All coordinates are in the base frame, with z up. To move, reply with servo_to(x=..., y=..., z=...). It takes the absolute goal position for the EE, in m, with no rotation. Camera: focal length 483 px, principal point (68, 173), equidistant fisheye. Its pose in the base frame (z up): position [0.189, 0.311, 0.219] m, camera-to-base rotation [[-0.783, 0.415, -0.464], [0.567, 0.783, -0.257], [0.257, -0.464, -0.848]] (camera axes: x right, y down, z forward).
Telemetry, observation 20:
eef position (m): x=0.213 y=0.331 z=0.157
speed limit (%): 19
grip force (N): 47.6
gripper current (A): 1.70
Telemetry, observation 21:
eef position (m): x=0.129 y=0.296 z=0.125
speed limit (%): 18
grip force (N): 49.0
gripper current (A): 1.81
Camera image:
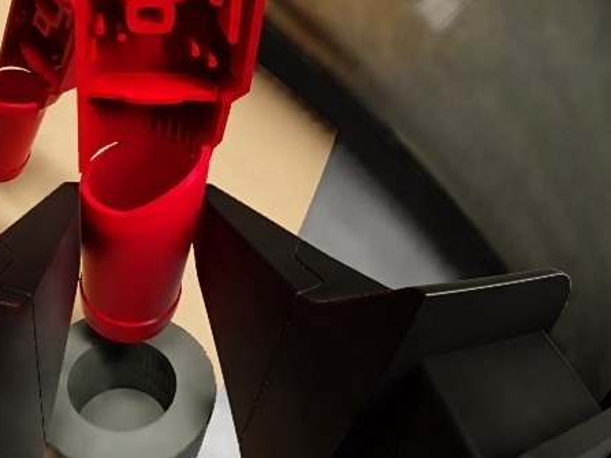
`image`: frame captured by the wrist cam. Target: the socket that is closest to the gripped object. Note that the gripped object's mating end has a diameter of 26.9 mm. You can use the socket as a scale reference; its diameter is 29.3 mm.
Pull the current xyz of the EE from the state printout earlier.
x=0.129 y=0.296 z=0.125
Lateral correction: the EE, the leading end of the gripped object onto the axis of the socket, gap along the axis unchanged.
servo_to(x=0.143, y=0.307, z=0.132)
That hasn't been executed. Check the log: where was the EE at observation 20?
x=0.213 y=0.331 z=0.157
